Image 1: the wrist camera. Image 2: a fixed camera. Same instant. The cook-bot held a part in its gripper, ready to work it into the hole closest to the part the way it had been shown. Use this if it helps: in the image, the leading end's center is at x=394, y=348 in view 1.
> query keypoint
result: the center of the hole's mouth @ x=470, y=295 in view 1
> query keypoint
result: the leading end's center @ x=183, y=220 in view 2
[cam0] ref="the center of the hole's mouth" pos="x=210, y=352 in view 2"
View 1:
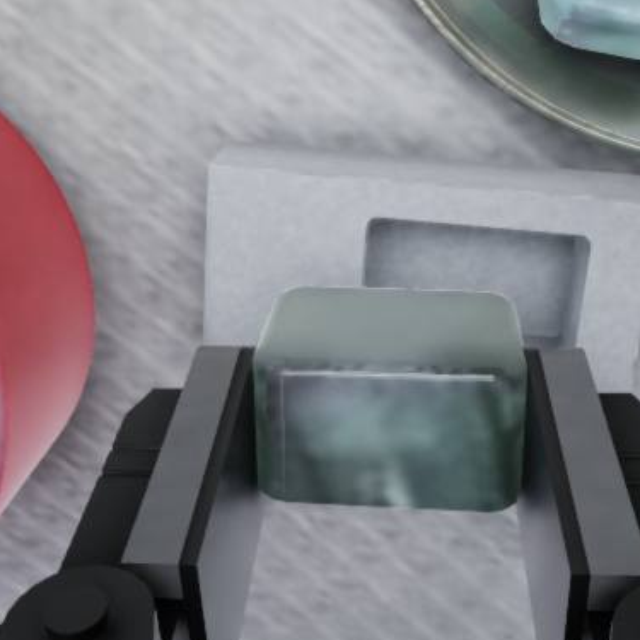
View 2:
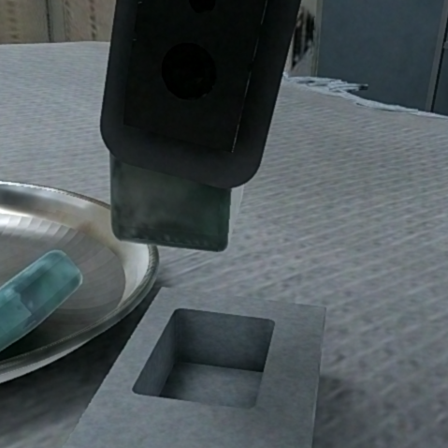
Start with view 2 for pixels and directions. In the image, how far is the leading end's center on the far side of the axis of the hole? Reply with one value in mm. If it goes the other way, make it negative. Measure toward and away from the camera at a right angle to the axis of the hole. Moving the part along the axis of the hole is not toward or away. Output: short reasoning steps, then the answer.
View 2: leading end at x=183, y=220, hole at x=210, y=352
View 1: leading end at x=394, y=348, hole at x=470, y=295
Let g be the gap along the axis, d the offset away from view 2's camera, and s the offset to the right in view 2
s ≈ -5.8 mm
In view 2 it looks 22.9 mm out along the axis: 0.85 g + 0.52 d + 0.01 s = 22.9
In view 1 it looks -11.0 mm across the axis (right is positive): 1.0 d - 0.02 s = -11.0
Solving: g = 33.8 mm, d = -11.1 mm
Answer: -11.1
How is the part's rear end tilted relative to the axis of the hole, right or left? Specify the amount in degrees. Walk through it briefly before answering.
Leading end at x=183, y=220
10 mm back along its center line: x=185, y=164
If it were straight, that would be at x=184, y=164
The difference has a component of 1.0 px right
At about 5.98 px/mm, that's 1.0 / 5.98 = 0.2 mm
Its rear end leans asin(0.2 / 10) = 1° that way, so its leading end points left
Answer: 1° right
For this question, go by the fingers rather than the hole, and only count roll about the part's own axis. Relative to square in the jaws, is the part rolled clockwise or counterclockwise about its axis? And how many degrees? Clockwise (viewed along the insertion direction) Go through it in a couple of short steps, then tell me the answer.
Across its leading end, its midline runs from x=131, y=215 to x=235, y=226
Square in the fingers, that would run from x=131, y=215 to x=235, y=225
So it's rolled about 1° clockwise
Answer: 1° clockwise
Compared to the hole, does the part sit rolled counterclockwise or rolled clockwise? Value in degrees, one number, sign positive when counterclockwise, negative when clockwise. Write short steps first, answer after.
Across its leading end, its midline runs from x=131, y=215 to x=235, y=226
Matched to the hole, that would run from x=132, y=213 to x=235, y=227
So it's rolled about 4° counterclockwise
Answer: 4
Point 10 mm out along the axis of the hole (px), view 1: x=473, y=317
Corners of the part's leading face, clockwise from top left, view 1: x=287, y=281, x=506, y=288, x=498, y=414, x=289, y=404
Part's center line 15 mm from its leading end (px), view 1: x=390, y=399
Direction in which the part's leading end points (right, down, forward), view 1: [0.10, -0.32, 0.94]
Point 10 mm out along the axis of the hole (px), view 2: x=212, y=311
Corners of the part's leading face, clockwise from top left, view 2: x=149, y=190, x=243, y=200, x=226, y=258, x=110, y=246
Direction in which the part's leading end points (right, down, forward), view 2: [-0.09, 0.88, 0.47]
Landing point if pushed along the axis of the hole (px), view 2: x=181, y=381
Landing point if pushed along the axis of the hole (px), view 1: x=400, y=269
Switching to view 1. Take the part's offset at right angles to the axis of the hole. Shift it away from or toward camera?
Away
